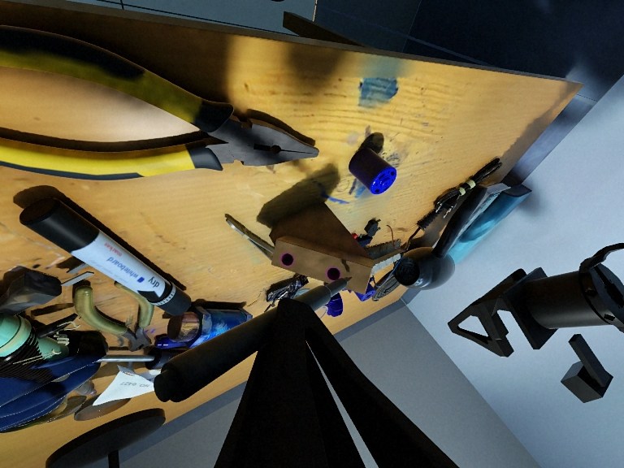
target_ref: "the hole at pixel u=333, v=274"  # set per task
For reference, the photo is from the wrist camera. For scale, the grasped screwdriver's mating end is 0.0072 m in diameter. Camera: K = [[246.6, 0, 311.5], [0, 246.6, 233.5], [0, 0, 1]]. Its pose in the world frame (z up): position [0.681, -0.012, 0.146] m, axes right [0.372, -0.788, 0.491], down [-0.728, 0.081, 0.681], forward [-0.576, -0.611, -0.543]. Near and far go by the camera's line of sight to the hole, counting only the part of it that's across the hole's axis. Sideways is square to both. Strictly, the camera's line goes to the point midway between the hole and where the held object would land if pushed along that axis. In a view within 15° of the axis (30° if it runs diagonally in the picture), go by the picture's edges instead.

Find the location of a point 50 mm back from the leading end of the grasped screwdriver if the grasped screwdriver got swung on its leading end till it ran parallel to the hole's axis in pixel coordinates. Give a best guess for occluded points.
(341, 306)
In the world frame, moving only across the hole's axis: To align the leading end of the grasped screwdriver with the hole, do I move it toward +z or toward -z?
-z
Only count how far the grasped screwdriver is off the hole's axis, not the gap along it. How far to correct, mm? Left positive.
12.5 mm
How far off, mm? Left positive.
-12.5 mm
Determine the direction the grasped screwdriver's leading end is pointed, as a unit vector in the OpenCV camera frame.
[0.47, -0.03, 0.88]
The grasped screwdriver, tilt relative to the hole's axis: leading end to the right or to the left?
right
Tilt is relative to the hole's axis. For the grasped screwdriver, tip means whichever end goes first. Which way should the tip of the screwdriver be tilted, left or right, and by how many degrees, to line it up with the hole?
Left, 14 degrees
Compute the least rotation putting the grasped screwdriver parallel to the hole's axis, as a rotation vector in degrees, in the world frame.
[13, -3, -5]
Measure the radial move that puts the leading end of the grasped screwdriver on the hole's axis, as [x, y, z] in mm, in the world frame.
[-5.2, 7.9, -9.0]
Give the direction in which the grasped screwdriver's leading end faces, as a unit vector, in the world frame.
[-0.31, -0.91, -0.27]
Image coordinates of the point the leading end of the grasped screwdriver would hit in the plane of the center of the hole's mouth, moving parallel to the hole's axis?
(351, 277)
